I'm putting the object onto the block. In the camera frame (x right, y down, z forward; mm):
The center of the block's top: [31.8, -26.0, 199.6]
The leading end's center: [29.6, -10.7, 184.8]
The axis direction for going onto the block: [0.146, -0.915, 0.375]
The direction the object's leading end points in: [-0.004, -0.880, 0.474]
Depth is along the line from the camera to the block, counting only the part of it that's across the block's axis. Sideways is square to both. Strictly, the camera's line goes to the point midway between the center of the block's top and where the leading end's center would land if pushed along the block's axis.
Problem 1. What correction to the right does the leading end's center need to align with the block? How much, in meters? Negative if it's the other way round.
-0.0015
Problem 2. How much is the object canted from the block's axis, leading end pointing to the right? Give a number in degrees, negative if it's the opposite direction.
-9
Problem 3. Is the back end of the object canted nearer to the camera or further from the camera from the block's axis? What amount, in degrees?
nearer, 5°
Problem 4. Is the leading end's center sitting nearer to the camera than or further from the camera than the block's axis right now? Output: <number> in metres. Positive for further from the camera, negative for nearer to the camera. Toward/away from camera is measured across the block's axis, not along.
-0.0078
